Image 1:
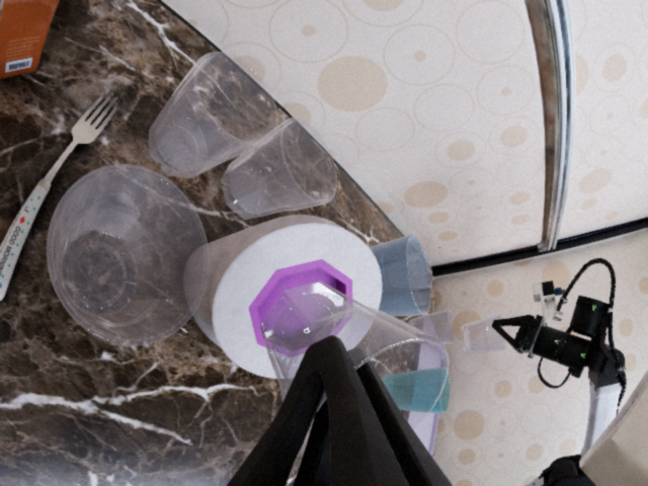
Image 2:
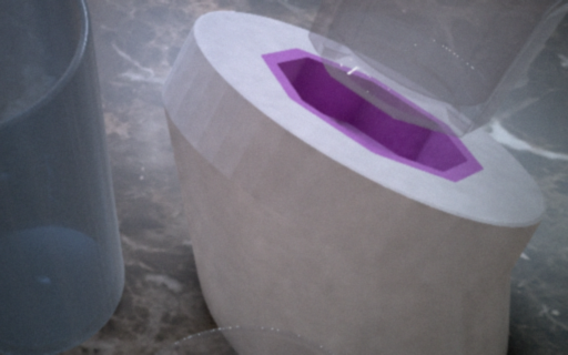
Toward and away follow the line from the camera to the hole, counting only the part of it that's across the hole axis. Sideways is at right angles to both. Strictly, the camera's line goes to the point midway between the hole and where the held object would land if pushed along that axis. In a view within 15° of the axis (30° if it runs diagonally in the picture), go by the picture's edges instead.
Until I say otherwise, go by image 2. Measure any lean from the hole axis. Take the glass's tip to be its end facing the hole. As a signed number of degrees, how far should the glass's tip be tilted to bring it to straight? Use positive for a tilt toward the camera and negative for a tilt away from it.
+5°

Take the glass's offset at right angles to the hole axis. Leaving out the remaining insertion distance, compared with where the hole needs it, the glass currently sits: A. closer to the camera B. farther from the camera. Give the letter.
B

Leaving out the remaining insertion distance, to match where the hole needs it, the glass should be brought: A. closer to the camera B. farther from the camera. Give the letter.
A

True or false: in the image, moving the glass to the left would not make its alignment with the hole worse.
True

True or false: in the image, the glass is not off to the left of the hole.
True

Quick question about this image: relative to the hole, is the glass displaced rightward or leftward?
It's displaced rightward.
